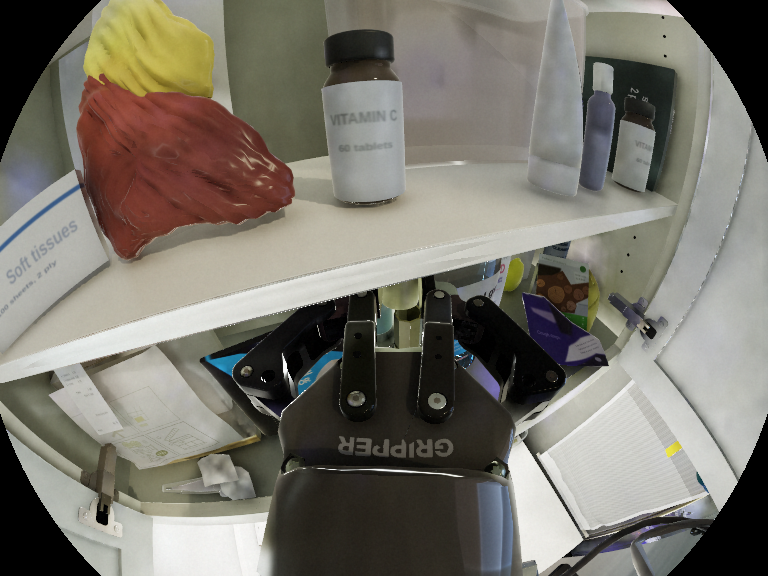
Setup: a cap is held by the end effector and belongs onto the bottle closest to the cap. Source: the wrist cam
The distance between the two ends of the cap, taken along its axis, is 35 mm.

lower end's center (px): [400, 301]
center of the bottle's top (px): [408, 312]
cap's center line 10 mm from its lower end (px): [400, 288]
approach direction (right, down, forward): [0.05, 0.80, 0.60]
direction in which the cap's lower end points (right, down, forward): [0.01, 0.90, 0.43]
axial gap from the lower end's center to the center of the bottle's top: 12 mm
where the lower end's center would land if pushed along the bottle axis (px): [400, 314]
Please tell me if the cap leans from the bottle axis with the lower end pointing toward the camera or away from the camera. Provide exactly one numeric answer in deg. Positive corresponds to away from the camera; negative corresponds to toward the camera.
-11.6
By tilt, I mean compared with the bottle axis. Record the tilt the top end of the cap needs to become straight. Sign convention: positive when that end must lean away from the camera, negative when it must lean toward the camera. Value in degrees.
-11.6°
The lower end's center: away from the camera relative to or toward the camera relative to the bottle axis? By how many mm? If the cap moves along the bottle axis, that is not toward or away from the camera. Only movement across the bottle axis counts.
toward, 2 mm
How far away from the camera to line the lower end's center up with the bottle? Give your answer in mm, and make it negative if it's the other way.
2
